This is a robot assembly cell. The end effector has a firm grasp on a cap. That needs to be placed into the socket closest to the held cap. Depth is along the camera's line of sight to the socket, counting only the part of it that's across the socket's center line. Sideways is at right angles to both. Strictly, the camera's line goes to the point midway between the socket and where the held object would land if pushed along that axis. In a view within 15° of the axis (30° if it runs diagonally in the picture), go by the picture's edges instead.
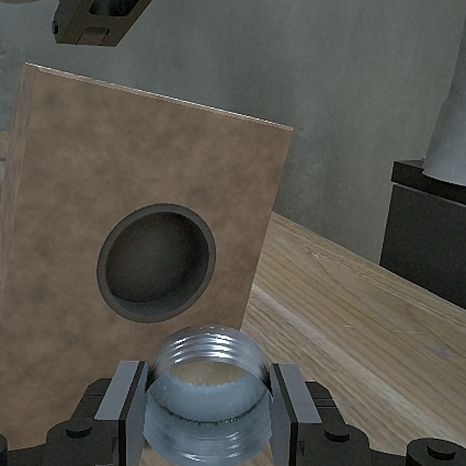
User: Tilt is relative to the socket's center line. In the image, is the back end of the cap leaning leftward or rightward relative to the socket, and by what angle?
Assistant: Leftward, 22°
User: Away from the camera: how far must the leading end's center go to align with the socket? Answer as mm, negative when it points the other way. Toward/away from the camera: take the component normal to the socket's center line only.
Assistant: -15.7
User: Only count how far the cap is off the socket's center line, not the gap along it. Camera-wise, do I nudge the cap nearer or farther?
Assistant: nearer
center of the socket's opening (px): (159, 265)
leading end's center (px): (208, 375)
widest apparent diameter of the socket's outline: 111 px
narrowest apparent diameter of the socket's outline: 95 px
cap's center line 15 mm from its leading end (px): (208, 409)
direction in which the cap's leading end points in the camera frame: [-0.01, -0.41, 0.91]
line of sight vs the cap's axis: 36°
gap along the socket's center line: 37.5 mm
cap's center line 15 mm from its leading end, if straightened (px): (233, 404)
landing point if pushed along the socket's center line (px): (159, 319)
